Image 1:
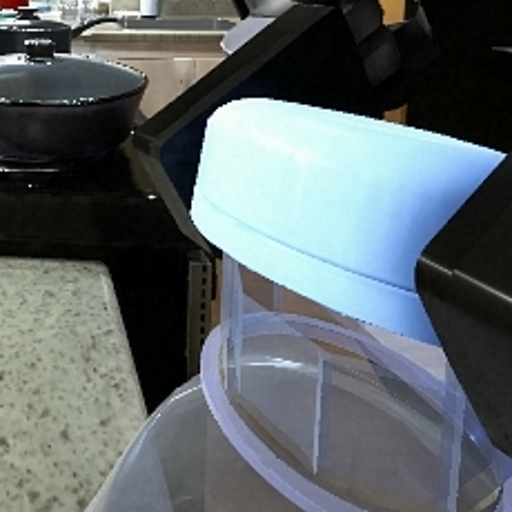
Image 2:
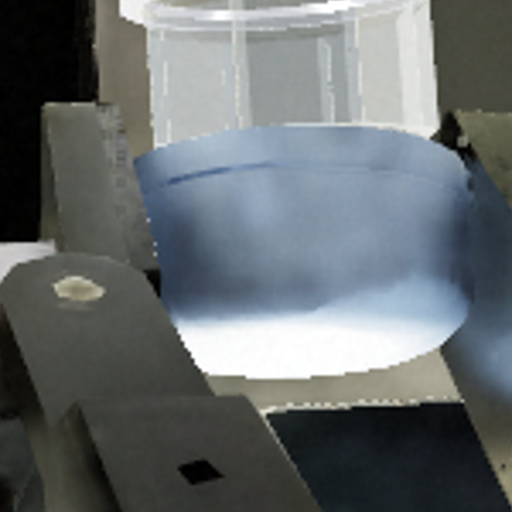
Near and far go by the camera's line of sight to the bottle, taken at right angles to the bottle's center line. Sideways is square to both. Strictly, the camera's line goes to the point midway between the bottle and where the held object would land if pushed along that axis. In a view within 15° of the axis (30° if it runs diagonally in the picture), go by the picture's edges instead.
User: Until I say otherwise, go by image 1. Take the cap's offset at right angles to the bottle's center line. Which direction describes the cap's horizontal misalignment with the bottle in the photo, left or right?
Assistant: Left
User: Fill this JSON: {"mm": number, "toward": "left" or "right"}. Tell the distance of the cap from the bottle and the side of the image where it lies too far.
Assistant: {"mm": 0.9, "toward": "left"}
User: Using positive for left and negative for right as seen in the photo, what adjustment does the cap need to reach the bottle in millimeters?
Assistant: -0.9 mm
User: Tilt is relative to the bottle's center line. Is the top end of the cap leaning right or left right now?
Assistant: Right
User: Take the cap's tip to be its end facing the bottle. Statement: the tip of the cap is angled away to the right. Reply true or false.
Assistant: false
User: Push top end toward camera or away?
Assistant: toward
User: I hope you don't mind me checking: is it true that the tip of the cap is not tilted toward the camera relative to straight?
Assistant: No
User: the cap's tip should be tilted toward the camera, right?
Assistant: no
